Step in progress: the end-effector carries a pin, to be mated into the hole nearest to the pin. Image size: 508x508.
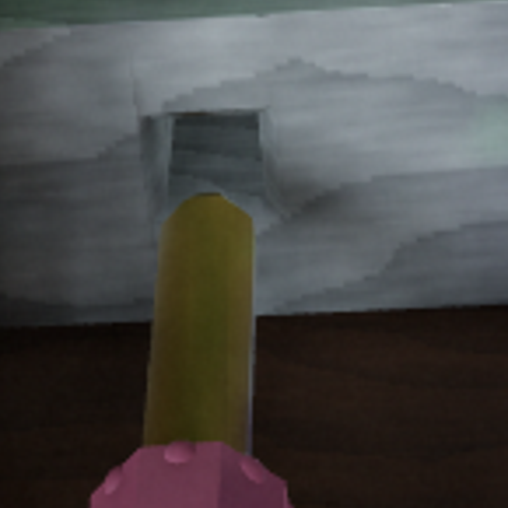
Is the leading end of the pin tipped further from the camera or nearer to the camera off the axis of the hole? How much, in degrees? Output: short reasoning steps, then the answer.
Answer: If it were straight, the pin would be seen about 35° from end-on
It's seen about 36° from end-on
Its rear end leans 36 - 35 = 1° further from the camera, so its leading end points nearer to the camera
Final answer: 1 deg nearer
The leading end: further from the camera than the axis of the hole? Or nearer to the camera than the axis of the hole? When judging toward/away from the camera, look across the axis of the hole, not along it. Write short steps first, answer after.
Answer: Leading end at (210, 210), hole at (210, 167)
Gap along the axis ≈ 8.3 mm
Pushed straight in, it lands at (214, 139)
Its miss has a component of 28.1 px nearer to the camera
Scale that way ≈ 12.13 px/mm
Offset = 28.1 / 12.13 = 2.3 mm
Final answer: nearer
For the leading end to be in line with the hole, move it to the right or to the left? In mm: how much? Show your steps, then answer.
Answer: Leading end at (210, 210), hole at (210, 167)
Gap along the axis ≈ 8.3 mm
Pushed straight in, it lands at (214, 139)
Its miss has a component of 2.1 px to the right
Scale that way ≈ 14.6 px/mm
Offset = 2.1 / 14.6 = 0.1 mm
Final answer: 0.1 mm left
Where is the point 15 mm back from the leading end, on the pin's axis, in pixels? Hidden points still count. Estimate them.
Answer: (202, 355)
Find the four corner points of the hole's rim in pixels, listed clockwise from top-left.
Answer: (145, 120), (265, 114), (275, 213), (157, 219)
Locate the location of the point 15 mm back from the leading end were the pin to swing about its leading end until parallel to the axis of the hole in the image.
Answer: (200, 353)
